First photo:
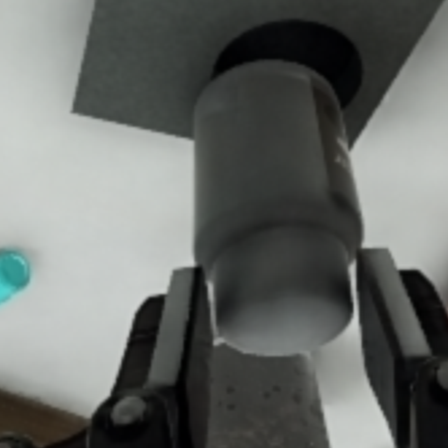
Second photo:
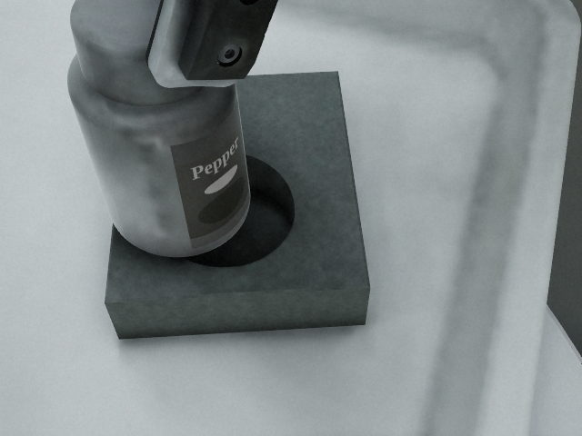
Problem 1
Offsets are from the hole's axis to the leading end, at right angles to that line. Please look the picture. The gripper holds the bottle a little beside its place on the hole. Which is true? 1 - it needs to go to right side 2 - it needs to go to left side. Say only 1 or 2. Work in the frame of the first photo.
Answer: 1

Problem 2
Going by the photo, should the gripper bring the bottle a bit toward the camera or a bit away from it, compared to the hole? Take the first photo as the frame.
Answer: A bit toward the camera, 11 mm.

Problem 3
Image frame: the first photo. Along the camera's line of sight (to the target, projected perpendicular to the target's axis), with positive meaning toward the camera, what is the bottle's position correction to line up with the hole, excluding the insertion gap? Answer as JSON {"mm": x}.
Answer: {"mm": 11}
